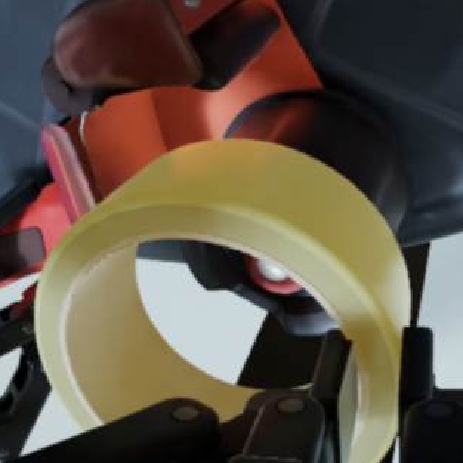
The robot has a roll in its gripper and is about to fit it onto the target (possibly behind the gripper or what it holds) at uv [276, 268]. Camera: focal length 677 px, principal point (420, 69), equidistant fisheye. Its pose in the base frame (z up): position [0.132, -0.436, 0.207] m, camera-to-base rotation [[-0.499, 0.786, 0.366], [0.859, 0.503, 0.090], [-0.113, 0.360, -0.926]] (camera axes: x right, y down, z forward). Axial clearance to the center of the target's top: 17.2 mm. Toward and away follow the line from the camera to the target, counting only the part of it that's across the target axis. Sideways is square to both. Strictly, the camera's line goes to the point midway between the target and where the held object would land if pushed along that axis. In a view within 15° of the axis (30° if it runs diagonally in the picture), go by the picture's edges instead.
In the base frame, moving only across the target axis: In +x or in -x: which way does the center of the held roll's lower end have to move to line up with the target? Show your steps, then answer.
Move right ≈ 4.6 mm, along [-0.06, 1.00, 0.00]
Move away from the camera ≈ 2.6 mm, along [1.00, 0.06, 0.00]
x: 4.6 × -0.06 + 2.6 × 1.0 = 2.3 mm
Final answer: +x
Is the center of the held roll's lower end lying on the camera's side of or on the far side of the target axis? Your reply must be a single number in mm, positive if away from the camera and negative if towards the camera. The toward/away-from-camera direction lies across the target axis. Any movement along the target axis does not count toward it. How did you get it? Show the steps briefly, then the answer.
Leading end at (250, 289), target at (276, 268)
Gap along the axis ≈ 17.2 mm
Pushed straight on, it lands at (266, 257)
Its miss has a component of 5.9 px towards the camera
Scale that way ≈ 2.22 px/mm
Offset = 5.9 / 2.22 = 2.7 mm
Final answer: -2.7
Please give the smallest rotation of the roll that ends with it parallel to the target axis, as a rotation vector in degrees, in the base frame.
[-1, 13, 0]
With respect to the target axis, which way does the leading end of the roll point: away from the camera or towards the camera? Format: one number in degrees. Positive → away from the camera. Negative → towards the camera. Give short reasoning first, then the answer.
Leading end at (250, 289)
30 mm back along its center line: (224, 340)
If it were straight, that would be at (217, 356)
The difference has a component of 15.6 px towards the camera
At about 2.26 px/mm, that's 15.6 / 2.26 = 6.9 mm
Its rear end leans asin(6.9 / 30) = 13° that way, so its leading end points away from the camera
Final answer: 13
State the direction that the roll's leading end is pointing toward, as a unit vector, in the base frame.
[0.23, 0.01, -0.97]
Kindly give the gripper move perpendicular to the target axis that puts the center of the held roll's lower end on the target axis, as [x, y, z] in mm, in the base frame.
[2.4, 4.7, 0.0]
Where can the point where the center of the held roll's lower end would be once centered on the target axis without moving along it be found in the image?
(261, 301)
